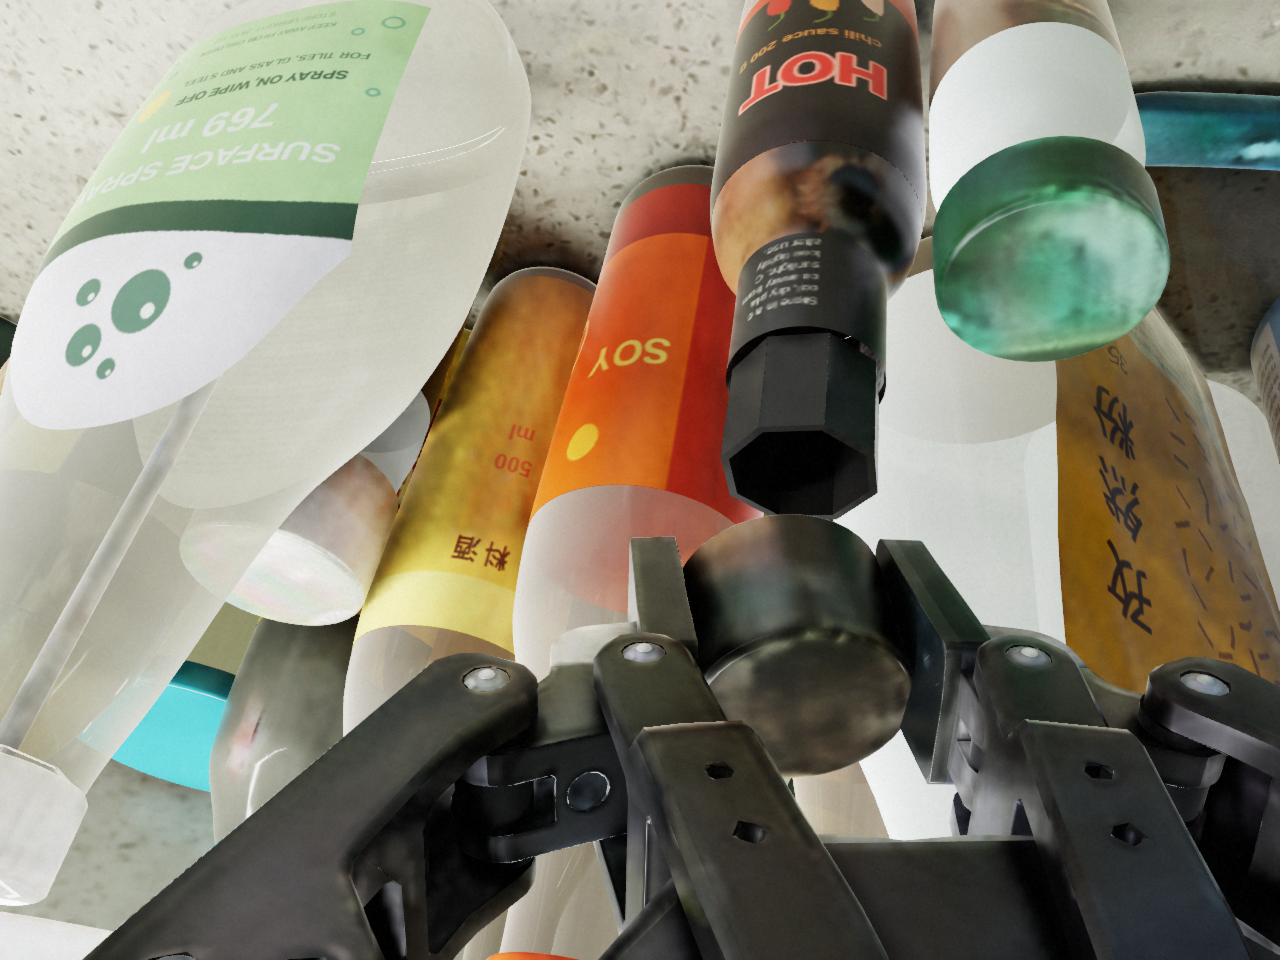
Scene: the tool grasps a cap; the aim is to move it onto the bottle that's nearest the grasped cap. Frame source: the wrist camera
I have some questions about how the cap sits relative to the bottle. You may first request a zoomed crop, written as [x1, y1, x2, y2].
[560, 320, 1030, 790]
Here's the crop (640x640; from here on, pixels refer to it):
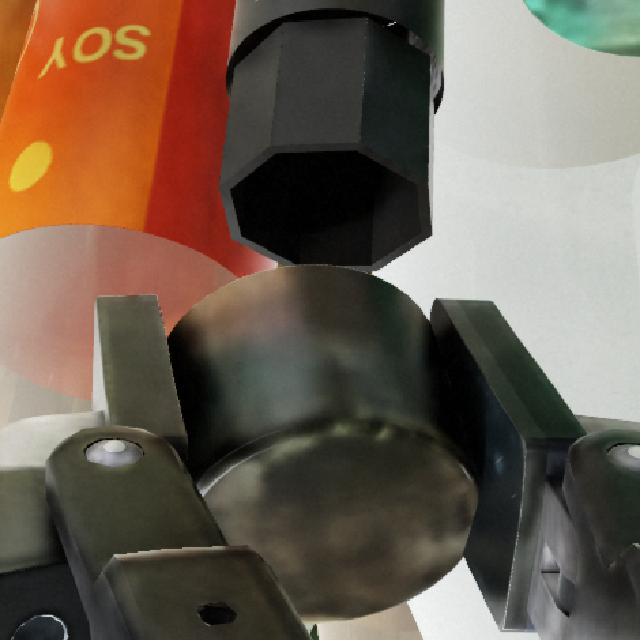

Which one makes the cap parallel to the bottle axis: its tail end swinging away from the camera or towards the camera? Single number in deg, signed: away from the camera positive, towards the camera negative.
+13

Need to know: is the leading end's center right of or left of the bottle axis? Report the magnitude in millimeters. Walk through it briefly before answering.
Leading end at [295, 369], bottle at [325, 210]
Gap along the axis ≈ 23.7 mm
Pushed straight on, it lands at [308, 215]
Its miss has a component of 16.9 px left
Scale that way ≈ 7.81 px/mm
Offset = 16.9 / 7.81 = 2.2 mm
Final answer: 2.2 mm left

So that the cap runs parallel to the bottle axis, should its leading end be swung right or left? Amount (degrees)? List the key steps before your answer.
Leading end at [295, 369]
20 mm back along its center line: [320, 499]
If it were straight, that would be at [283, 521]
The difference has a component of 34.9 px right
At about 9.19 px/mm, that's 34.9 / 9.19 = 3.8 mm
Its tail end leans asin(3.8 / 20) = 11° that way, so its leading end points left
Final answer: 11° right

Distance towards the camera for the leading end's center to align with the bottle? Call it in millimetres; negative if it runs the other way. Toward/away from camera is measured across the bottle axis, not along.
+1.3

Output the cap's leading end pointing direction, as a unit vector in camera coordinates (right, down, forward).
[-0.03, -0.62, 0.78]
